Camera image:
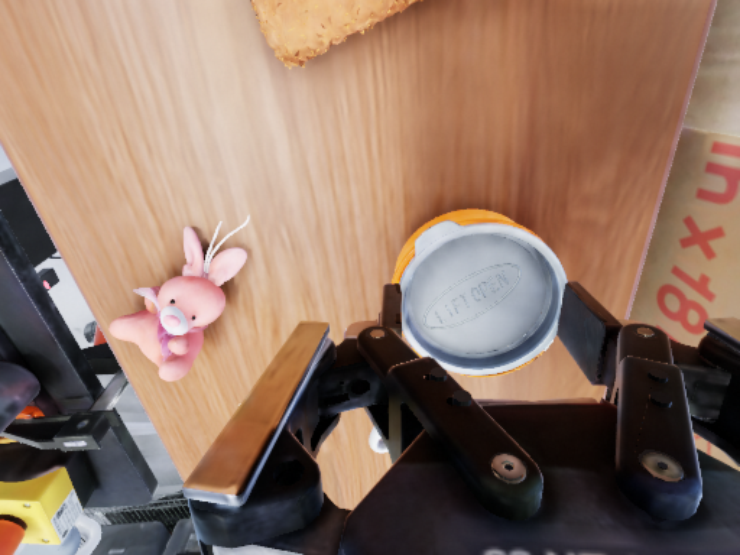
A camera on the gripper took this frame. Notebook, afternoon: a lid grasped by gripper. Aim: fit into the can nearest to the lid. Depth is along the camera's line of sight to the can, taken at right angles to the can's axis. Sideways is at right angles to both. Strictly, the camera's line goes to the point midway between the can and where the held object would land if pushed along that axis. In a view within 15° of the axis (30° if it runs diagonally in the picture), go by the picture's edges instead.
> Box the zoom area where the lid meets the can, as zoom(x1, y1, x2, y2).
zoom(250, 110, 570, 430)
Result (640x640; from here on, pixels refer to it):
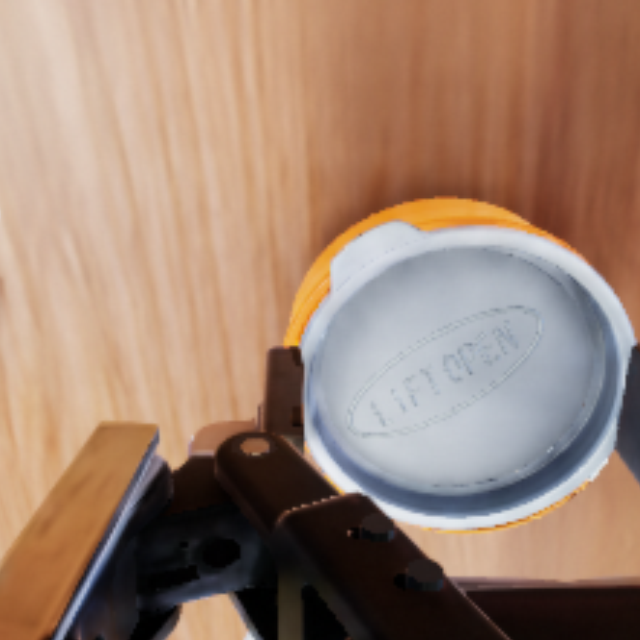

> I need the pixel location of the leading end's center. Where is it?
(453, 371)

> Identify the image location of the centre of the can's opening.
(482, 432)

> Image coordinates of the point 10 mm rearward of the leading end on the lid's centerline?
(462, 393)

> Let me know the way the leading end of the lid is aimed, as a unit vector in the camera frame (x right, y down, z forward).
[0.06, -0.39, 0.92]

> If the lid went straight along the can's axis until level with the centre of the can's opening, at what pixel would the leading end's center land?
(444, 349)

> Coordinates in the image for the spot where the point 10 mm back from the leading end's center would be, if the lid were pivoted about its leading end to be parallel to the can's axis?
(465, 399)

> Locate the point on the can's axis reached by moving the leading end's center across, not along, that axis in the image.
(492, 456)

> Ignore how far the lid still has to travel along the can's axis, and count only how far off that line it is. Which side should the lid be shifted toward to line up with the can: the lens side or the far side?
the far side

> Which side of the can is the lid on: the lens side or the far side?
the lens side

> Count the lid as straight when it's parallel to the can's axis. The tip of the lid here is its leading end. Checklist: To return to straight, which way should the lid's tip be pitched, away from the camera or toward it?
The tip should be pitched 9° toward the camera.

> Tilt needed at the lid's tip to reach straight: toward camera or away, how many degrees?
Toward, 9°
